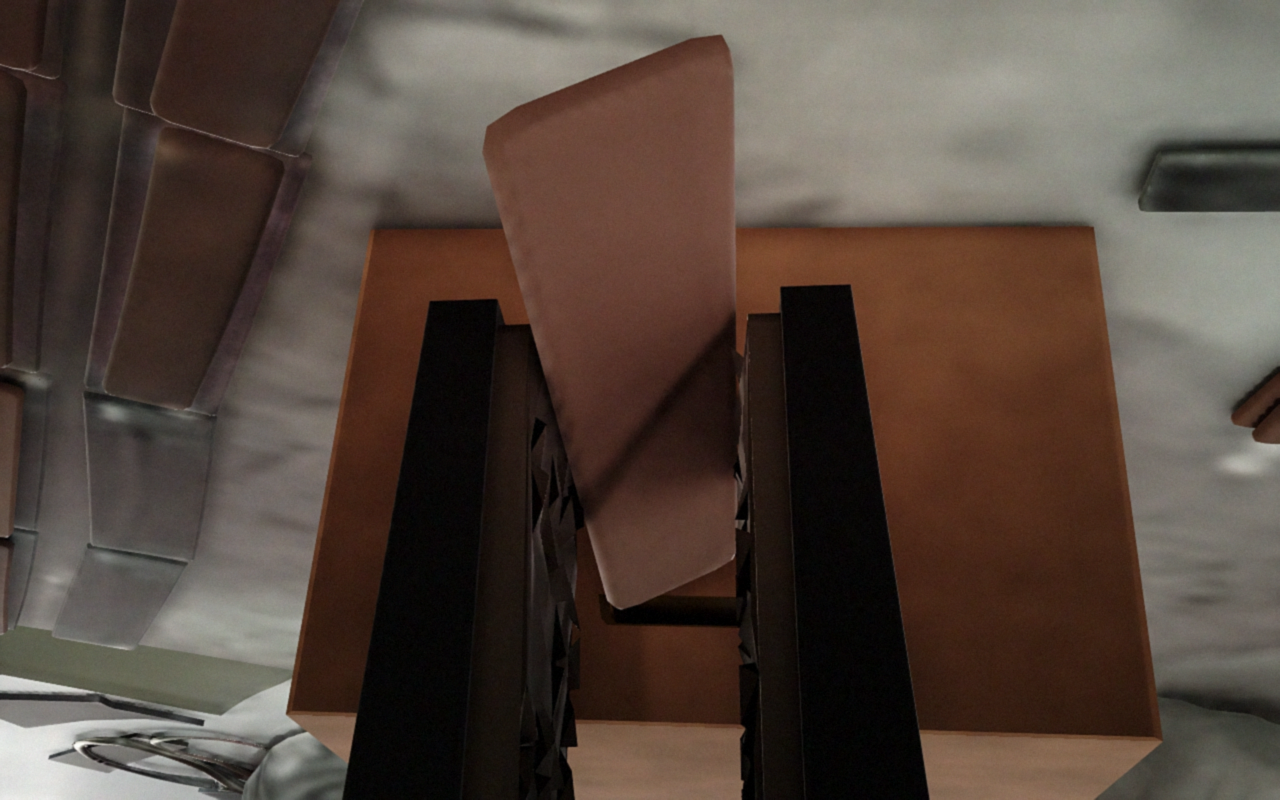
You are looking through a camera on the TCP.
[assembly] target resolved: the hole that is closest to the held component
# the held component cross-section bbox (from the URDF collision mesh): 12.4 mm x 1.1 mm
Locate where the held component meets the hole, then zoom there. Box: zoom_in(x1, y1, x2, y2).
zoom_in(530, 360, 850, 680)
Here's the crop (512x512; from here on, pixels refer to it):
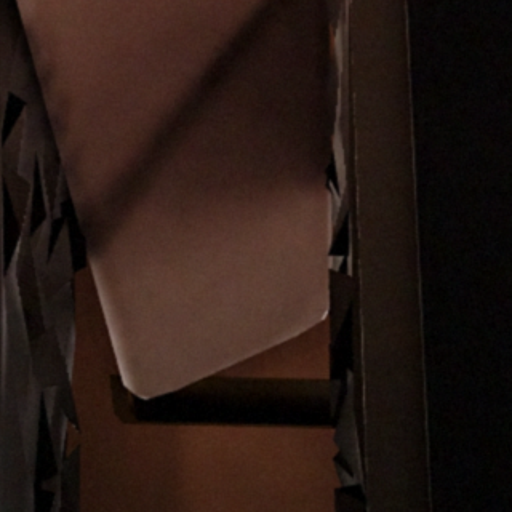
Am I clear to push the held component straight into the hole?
Not yet. Turn the held component 27° clockwise, as seen from its tail end. Then guide it straight in.
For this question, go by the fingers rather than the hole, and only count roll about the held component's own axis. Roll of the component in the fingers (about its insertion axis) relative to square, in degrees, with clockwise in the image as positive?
-25°
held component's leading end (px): (233, 358)
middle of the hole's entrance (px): (242, 401)
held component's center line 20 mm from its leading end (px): (214, 214)
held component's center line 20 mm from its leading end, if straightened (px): (210, 214)
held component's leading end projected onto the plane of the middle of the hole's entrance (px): (241, 409)
